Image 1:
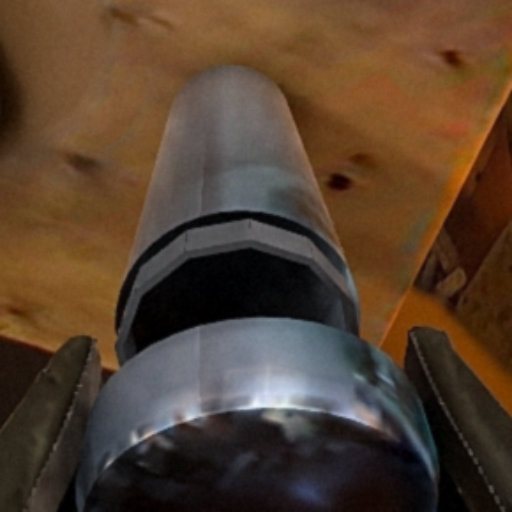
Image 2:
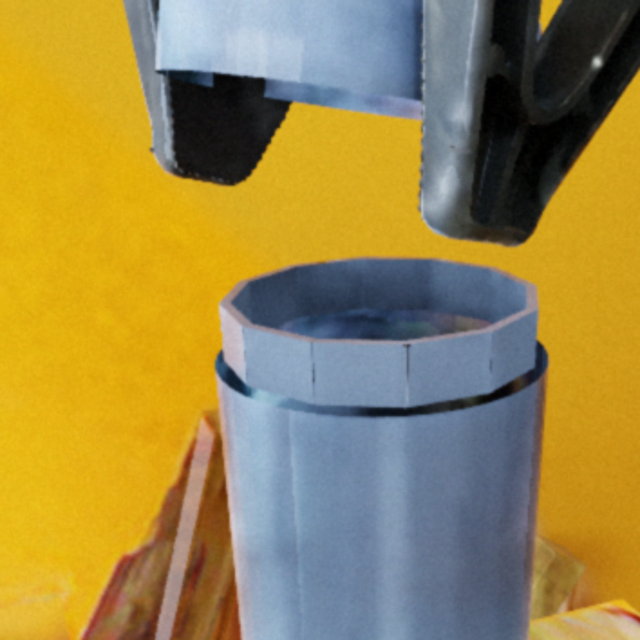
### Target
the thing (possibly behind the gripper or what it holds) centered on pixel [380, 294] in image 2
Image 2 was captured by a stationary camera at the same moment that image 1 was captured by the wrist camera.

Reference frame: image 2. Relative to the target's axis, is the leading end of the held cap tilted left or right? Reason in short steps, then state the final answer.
Leading end at (347, 102)
10 mm back along its center line: (358, 10)
If it were straight, that would be at (344, 8)
The difference has a component of 13.9 px right
At about 8.64 px/mm, that's 13.9 / 8.64 = 1.6 mm
Its tail end leans asin(1.6 / 10) = 9° that way, so its leading end points left
Final answer: left

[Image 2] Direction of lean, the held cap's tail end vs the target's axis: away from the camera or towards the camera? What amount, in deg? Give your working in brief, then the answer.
If it were straight, the held cap would be seen about 85° from end-on
It's seen about 93° from end-on
Its tail end leans 93 - 85 = 8° away from the camera, so its leading end points towards the camera
Final answer: away, 8 degrees

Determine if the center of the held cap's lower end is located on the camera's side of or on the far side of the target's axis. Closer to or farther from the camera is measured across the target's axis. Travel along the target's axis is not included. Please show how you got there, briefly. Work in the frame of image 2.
Image 2: leading end at (347, 102), target at (380, 294)
Image 1: leading end at (255, 441), target at (239, 353)
Let g be the gap along the axis, d the offset away from image 2's camera, and s the offset to the right in image 2
s ≈ -3.7 mm
In image 2 it looks 22.5 mm out along the axis: 0.96 g + 0.27 d = 22.5
In image 1 it looks 1.6 mm across the axis (right is positive): 0.72 d - 0.7 s = 1.6
Solving: g = 23.8 mm, d = -1.4 mm
Final answer: camera's side

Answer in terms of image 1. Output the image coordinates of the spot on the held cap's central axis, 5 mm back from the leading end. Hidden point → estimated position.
(257, 478)

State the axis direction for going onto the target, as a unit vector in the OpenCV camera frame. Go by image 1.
[-0.04, -0.24, 0.97]

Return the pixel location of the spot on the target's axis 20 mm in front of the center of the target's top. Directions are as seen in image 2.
(378, 134)

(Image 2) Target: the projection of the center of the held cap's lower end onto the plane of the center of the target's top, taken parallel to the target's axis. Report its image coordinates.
(352, 297)

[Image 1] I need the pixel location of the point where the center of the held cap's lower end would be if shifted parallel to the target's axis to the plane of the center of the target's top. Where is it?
(248, 334)
